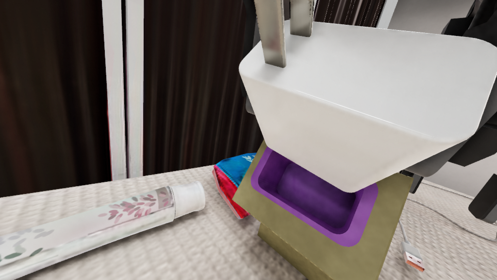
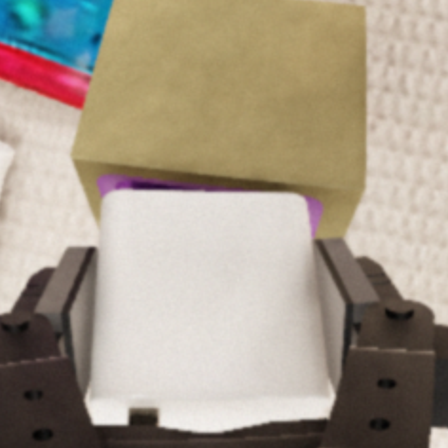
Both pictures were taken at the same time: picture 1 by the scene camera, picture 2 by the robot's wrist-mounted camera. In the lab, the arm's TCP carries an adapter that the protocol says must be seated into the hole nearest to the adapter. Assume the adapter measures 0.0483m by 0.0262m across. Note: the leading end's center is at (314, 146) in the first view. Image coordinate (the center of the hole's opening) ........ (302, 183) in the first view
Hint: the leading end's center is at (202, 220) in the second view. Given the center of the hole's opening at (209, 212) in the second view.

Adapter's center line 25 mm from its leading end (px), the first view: (322, 118)
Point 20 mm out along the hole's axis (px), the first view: (294, 175)
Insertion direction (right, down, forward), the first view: [0.46, 0.39, 0.80]
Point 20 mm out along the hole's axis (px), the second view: (198, 280)
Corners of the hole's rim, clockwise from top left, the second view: (112, 178), (306, 200), (295, 241), (125, 221)
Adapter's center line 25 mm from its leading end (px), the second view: (205, 314)
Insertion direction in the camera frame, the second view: [0.16, -0.82, 0.55]
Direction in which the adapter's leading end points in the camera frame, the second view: [0.00, -0.74, 0.68]
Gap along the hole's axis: 0.0107 m
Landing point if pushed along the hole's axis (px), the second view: (208, 181)
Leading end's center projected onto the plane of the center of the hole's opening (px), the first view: (316, 152)
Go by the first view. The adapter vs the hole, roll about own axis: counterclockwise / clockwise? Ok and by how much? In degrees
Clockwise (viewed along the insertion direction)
Clockwise, 5°
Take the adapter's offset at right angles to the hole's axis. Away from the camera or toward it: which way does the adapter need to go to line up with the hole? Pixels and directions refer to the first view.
toward
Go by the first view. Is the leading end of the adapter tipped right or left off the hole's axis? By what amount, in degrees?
Left, 12°
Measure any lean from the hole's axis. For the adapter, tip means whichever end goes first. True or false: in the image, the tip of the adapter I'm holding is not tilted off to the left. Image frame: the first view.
False
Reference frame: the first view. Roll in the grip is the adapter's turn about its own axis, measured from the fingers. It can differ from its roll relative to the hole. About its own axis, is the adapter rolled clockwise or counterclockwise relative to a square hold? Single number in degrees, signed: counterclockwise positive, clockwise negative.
-6
